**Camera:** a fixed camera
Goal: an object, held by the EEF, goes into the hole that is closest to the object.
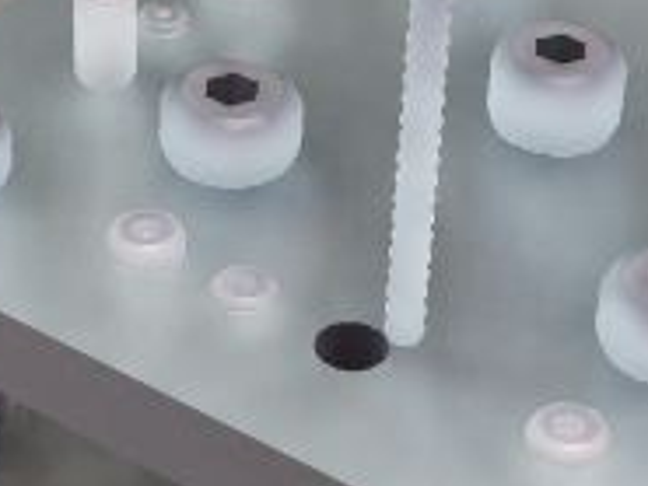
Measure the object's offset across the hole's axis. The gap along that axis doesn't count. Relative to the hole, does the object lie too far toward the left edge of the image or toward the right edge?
It lies too far toward the right edge.
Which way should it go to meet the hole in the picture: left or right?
Left
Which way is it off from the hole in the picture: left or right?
Right
